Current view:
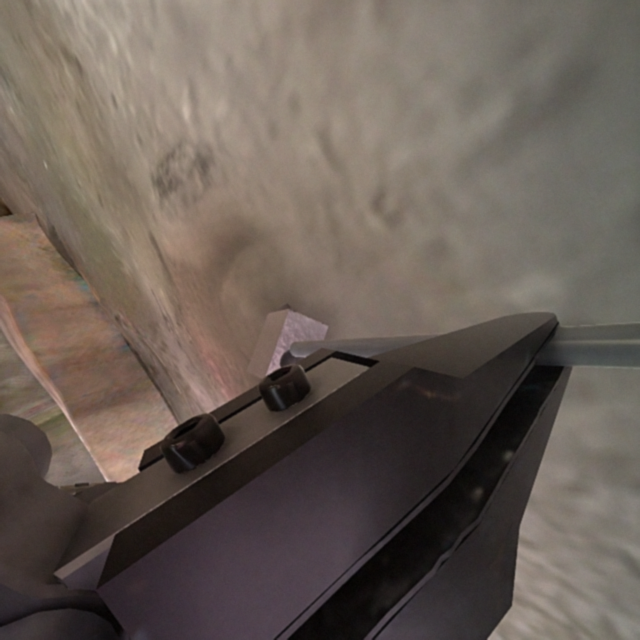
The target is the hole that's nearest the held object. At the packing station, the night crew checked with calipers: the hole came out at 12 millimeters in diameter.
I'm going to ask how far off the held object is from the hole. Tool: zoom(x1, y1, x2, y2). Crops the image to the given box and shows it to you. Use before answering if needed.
zoom(220, 290, 350, 420)
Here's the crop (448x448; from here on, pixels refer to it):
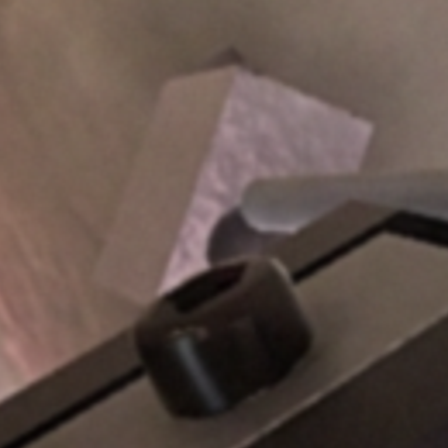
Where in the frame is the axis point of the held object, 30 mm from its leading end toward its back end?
[415, 201]
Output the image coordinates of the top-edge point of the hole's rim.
[258, 204]
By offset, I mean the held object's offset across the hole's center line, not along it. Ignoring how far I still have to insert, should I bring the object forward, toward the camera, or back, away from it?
I should bring it back.
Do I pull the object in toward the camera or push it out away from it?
Push it out away from the camera, 5.9 mm.
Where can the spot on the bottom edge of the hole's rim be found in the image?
[241, 297]
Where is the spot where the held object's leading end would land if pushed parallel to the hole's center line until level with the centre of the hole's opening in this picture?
[215, 198]
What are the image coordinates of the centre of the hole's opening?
[250, 250]
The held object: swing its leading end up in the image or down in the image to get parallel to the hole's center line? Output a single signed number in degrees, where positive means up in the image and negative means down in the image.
+4
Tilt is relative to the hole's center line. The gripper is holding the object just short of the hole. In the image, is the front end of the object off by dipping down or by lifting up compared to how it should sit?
down
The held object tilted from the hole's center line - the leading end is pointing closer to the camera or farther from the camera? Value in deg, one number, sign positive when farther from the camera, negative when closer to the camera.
-6
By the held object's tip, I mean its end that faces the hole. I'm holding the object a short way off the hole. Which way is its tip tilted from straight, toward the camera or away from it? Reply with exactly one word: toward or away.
toward
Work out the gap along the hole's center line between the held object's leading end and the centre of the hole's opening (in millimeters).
15.1 mm
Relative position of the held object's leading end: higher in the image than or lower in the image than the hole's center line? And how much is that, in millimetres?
Higher, 5.8 mm
